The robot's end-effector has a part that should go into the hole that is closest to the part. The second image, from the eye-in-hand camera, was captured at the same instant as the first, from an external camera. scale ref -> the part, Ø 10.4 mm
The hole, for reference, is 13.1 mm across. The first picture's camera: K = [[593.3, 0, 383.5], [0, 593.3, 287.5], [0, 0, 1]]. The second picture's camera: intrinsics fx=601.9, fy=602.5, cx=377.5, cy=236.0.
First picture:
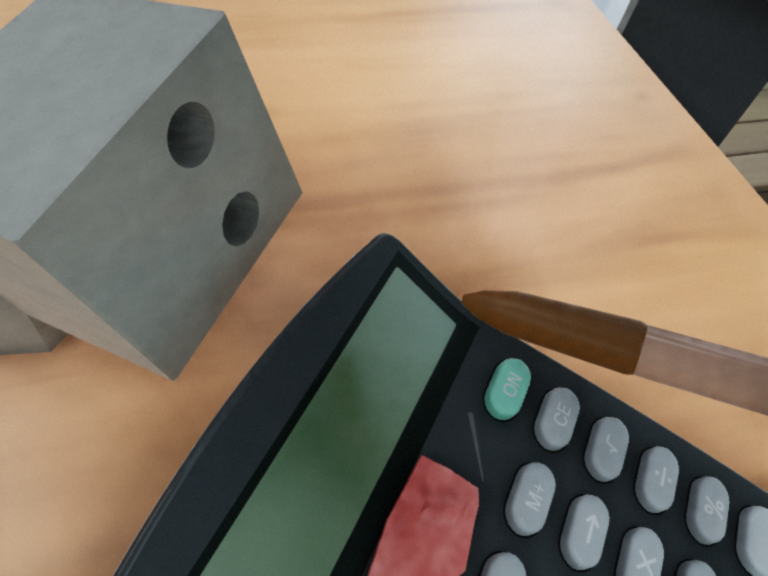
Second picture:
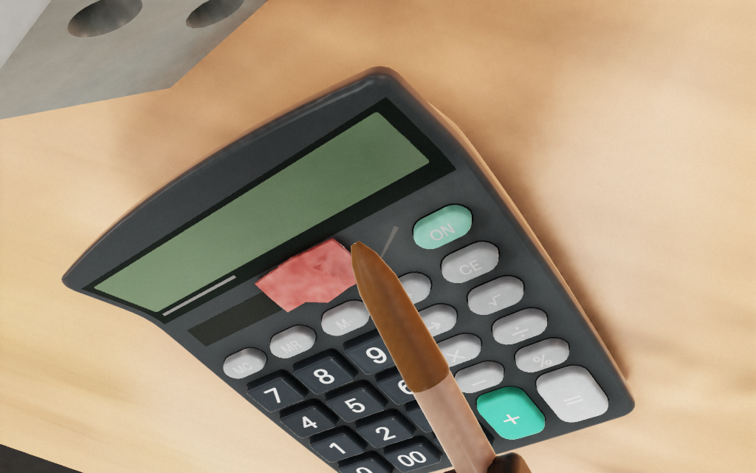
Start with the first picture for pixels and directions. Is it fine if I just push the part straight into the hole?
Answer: Not yet. Shift the part 2.4 mm toward the top of the picture and 3.9 mm to the near side. Then guide it straight in.
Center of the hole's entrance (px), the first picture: (241, 219)
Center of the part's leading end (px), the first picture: (463, 298)
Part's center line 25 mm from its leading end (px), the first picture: (588, 335)
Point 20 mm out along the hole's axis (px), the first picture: (314, 241)
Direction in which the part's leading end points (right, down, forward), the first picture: [-0.89, -0.27, 0.37]
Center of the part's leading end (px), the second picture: (355, 243)
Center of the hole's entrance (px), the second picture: (215, 10)
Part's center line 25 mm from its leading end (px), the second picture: (410, 343)
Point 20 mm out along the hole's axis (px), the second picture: (263, 100)
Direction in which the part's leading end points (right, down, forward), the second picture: [-0.48, -0.88, -0.07]
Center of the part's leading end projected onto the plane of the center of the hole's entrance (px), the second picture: (230, 10)
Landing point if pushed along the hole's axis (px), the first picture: (248, 232)
